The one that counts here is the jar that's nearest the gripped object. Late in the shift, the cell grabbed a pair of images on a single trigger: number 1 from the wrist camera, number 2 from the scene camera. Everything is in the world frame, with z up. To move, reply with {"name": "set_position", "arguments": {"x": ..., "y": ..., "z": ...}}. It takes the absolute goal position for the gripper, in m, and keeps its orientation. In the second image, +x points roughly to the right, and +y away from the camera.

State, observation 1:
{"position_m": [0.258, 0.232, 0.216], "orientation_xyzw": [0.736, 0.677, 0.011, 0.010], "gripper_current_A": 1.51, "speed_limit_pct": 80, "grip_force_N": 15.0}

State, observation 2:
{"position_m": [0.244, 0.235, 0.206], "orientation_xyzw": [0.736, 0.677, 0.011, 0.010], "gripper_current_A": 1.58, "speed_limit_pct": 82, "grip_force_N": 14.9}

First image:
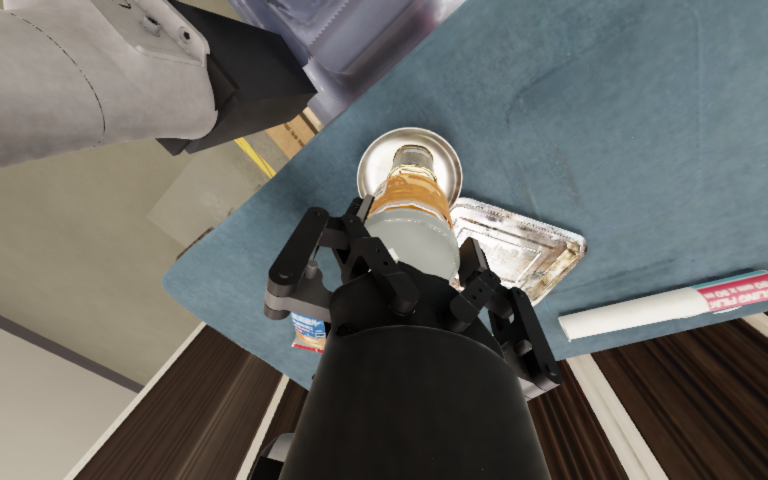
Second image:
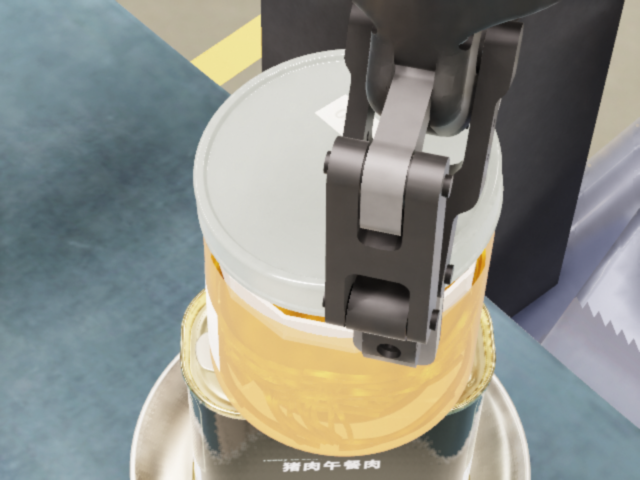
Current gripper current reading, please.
1.58 A
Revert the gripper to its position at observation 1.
{"name": "set_position", "arguments": {"x": 0.258, "y": 0.232, "z": 0.216}}
